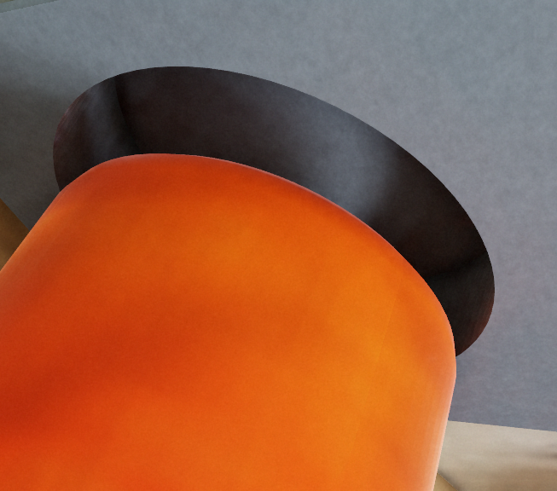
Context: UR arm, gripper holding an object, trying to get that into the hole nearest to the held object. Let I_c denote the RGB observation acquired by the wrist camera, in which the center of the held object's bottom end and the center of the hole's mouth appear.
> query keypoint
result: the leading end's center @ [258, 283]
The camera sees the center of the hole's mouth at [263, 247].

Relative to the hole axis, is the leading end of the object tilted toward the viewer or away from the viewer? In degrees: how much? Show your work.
Leading end at [258, 283]
30 mm back along its center line: [178, 457]
If it were straight, that would be at [180, 457]
The difference has a component of 1.1 px away from the viewer
At about 2.43 px/mm, that's 1.1 / 2.43 = 0.5 mm
Its back end leans asin(0.5 / 30) = 1° that way, so its leading end points toward the viewer
So: 1° toward
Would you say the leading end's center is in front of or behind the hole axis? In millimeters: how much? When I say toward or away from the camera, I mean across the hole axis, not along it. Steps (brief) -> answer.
Leading end at [258, 283], hole at [263, 247]
Gap along the axis ≈ 1.7 mm
Pushed straight in, it lands at [261, 275]
Its miss has a component of 25.6 px away from the viewer
Scale that way ≈ 3.48 px/mm
Offset = 25.6 / 3.48 = 7.4 mm
So: 7.4 mm behind
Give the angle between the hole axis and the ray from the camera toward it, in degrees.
57
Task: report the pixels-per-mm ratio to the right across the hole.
6.8
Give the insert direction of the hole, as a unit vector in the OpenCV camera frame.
[0.35, -0.76, 0.54]
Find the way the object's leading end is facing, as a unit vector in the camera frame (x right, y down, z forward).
[0.36, -0.77, 0.53]
